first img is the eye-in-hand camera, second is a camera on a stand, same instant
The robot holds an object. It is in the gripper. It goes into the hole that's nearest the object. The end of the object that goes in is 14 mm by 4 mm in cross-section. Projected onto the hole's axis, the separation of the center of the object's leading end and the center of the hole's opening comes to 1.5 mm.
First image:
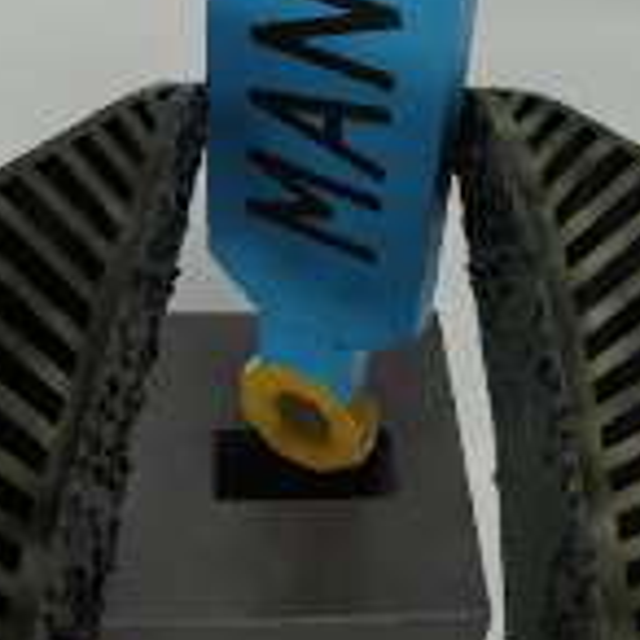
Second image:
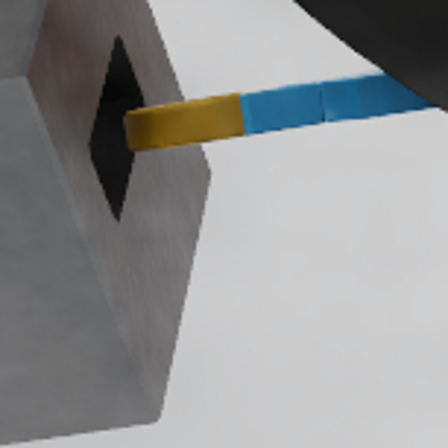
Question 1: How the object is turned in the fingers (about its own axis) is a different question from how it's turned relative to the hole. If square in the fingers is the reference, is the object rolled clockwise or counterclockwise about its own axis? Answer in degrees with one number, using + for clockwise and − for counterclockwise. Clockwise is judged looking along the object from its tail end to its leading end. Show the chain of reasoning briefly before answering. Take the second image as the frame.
Across its leading end, its midline runs from [130, 110] to [137, 151]
Square in the fingers, that would run from [128, 113] to [139, 148]
So it's rolled about 28° clockwise
Answer: 28
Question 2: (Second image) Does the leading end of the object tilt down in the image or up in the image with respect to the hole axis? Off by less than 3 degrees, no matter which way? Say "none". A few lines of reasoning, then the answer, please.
Leading end at [133, 131]
20 mm back along its center line: [334, 99]
If it were straight, that would be at [333, 98]
The difference has a component of 1.2 px down in the image
At about 10.46 px/mm, that's 1.2 / 10.46 = 0.1 mm
Its tail end leans asin(0.1 / 20) = 0° that way
Answer: none
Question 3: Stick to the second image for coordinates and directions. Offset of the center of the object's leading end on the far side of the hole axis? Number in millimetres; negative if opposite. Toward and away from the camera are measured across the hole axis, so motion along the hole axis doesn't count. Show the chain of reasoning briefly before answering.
The second image: leading end at [133, 131], hole at [117, 126]
The first image: leading end at [305, 451], hole at [302, 463]
Let g be the gap along the axis, d the offset away from the second image's camera, and s the offset downward in the second image
s ≈ 0.7 mm
In the second image it looks 1.5 mm out along the axis: 0.96 g + 0.29 d = 1.5
In the first image it looks 0.3 mm across the axis (right is positive): -0.89 d + 0.47 s = 0.3
Solving: g = 1.6 mm, d = 0.0 mm
Answer: 0.0
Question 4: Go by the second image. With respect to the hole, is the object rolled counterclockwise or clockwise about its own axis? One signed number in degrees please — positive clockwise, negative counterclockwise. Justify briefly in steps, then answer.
Across its leading end, its midline runs from [130, 110] to [137, 151]
Matched to the hole, that would run from [127, 114] to [139, 147]
So it's rolled about 33° clockwise
Answer: 33
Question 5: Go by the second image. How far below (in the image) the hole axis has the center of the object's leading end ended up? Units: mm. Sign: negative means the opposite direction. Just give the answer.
0.7
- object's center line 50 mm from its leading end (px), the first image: [332, 64]
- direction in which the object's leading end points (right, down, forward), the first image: [-0.06, 0.78, 0.63]
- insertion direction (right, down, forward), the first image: [-0.07, 0.77, 0.63]
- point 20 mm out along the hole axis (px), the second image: [316, 94]
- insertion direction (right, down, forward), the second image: [-0.96, 0.16, 0.22]
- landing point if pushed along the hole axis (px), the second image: [119, 133]
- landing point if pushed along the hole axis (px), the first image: [305, 459]
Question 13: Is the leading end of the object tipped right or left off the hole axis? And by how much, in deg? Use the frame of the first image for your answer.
0 degrees
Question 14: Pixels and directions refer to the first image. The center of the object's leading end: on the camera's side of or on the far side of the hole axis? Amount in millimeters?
far side, 0.6 mm
